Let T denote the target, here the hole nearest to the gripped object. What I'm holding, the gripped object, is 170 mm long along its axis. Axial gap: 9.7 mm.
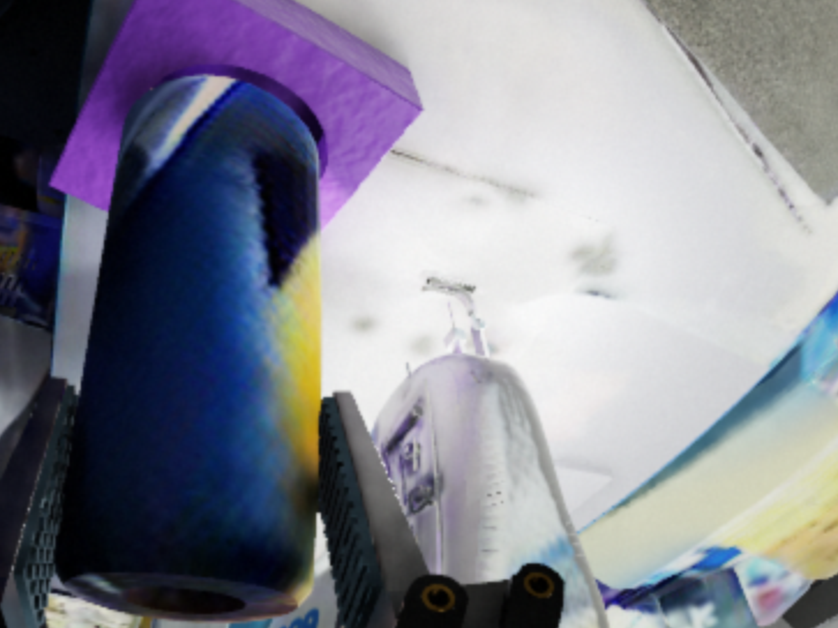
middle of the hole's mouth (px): [234, 140]
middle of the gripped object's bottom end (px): [222, 145]
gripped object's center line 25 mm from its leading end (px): [221, 185]
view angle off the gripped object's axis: 35°
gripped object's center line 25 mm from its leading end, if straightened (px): [216, 182]
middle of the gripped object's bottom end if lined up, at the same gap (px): [232, 153]
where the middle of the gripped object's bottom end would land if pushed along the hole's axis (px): [224, 133]
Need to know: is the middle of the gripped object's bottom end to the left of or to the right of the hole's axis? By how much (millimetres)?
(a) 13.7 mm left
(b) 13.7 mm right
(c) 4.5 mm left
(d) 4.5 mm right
c
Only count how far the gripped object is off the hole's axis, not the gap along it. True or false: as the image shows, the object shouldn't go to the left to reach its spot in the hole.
True
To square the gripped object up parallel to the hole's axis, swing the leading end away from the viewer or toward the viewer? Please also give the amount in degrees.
3° away
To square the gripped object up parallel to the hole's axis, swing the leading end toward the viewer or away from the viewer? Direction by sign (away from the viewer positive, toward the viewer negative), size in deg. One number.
3
